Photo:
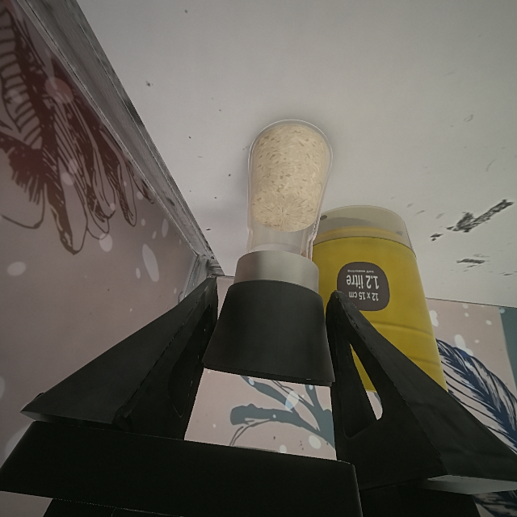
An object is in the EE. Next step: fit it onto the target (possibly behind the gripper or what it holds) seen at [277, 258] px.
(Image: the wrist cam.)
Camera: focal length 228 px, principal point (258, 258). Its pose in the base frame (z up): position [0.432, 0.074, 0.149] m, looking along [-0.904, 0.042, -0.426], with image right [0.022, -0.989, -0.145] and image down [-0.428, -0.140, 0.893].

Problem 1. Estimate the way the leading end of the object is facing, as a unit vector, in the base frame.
[0.00, 0.02, -1.00]
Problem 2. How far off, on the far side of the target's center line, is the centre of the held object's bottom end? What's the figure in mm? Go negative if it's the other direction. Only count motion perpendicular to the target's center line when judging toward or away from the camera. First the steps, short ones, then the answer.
Leading end at (277, 269), target at (277, 258)
Gap along the axis ≈ 7.5 mm
Pushed straight on, it lands at (278, 257)
Its miss has a component of 1.3 px to the near side
Scale that way ≈ 0.73 px/mm
Offset = 1.3 / 0.73 = 1.8 mm
Final answer: -1.8
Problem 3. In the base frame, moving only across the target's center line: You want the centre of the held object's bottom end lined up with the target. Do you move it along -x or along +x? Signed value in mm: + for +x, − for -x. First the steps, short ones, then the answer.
Move right ≈ -0.4 mm, along [0.05, -1.00, 0.00]
Move to the far side ≈ 1.8 mm, along [-1.00, -0.05, 0.00]
x: -0.4 × 0.05 + 1.8 × -1.0 = -1.8 mm
Final answer: -1.8
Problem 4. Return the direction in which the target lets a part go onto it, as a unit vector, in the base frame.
[0.00, 0.00, -1.00]
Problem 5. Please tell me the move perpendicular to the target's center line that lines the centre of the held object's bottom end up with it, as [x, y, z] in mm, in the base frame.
[-1.8, 0.3, 0.0]
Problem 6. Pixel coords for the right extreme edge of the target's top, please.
(311, 262)
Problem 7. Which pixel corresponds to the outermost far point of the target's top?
(276, 271)
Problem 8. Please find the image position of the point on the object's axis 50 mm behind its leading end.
(267, 363)
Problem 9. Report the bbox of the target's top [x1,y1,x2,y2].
[244, 241, 311, 272]
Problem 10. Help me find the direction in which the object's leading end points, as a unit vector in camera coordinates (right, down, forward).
[0.13, -0.90, 0.42]
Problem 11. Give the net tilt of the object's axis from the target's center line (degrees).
1 deg
